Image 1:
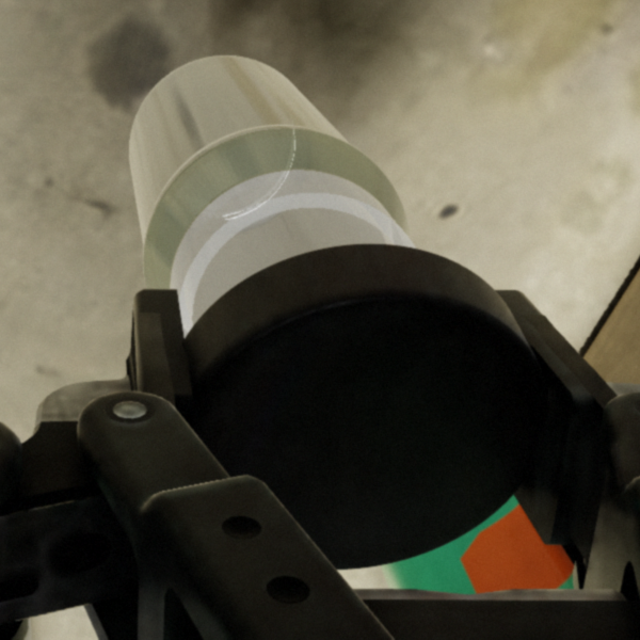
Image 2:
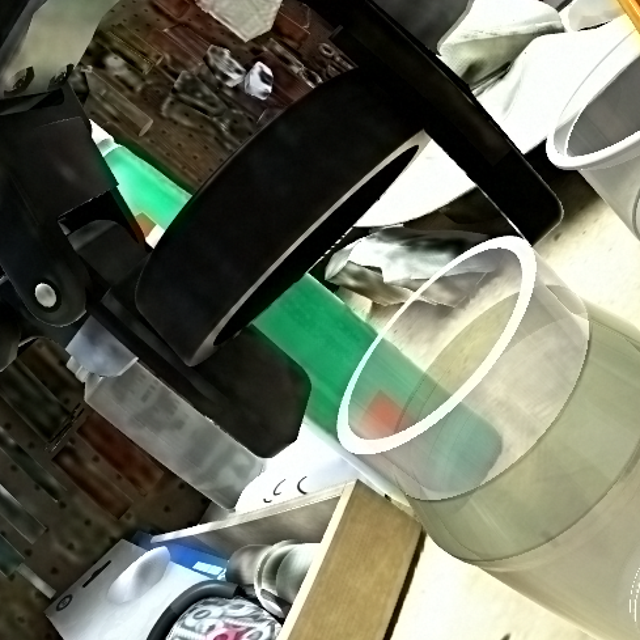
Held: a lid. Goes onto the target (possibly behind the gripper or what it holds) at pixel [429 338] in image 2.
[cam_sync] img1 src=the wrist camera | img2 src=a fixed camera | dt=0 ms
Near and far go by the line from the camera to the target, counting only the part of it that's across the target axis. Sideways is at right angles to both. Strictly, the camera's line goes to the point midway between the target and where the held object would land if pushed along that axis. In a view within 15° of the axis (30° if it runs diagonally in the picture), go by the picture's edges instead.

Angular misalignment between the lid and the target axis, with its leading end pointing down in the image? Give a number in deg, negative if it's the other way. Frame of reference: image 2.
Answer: 4.6

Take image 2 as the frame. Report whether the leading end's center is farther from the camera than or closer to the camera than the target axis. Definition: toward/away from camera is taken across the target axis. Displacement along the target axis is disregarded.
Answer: Farther

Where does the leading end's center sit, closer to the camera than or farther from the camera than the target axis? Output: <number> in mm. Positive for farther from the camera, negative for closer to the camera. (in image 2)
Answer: 3

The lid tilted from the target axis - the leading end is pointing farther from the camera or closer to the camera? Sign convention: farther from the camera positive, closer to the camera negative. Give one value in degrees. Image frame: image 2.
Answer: -12.1

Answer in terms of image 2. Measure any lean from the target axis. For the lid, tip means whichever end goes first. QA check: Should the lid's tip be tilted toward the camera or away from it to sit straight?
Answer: The tip should be tilted 12.1° away from the camera.

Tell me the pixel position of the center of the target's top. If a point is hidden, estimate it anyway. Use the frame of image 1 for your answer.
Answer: (303, 314)

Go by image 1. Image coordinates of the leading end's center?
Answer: (343, 390)

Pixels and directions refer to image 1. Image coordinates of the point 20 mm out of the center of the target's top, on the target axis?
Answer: (332, 372)

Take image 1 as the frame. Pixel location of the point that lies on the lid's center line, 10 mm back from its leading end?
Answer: (358, 440)

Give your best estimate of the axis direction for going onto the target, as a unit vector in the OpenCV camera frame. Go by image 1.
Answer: [-0.05, -0.36, 0.93]

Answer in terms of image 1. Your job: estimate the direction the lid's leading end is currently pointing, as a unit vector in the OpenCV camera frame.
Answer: [-0.03, -0.56, 0.83]

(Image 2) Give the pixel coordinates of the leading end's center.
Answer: (318, 247)

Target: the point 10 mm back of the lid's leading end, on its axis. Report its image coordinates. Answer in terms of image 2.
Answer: (270, 198)

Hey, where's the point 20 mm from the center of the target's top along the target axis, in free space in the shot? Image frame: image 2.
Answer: (328, 250)

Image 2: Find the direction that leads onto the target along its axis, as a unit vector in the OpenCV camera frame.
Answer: [0.75, 0.65, 0.13]

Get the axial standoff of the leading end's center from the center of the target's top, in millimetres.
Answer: 21 mm

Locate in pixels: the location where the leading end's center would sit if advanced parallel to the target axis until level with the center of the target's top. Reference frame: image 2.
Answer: (420, 337)

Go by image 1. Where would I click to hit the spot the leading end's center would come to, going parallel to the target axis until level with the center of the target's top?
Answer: (312, 328)

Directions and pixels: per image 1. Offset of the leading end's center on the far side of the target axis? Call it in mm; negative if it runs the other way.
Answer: 3

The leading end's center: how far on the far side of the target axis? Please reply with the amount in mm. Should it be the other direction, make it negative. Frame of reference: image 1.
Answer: 3

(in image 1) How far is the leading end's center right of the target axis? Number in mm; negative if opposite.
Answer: 0
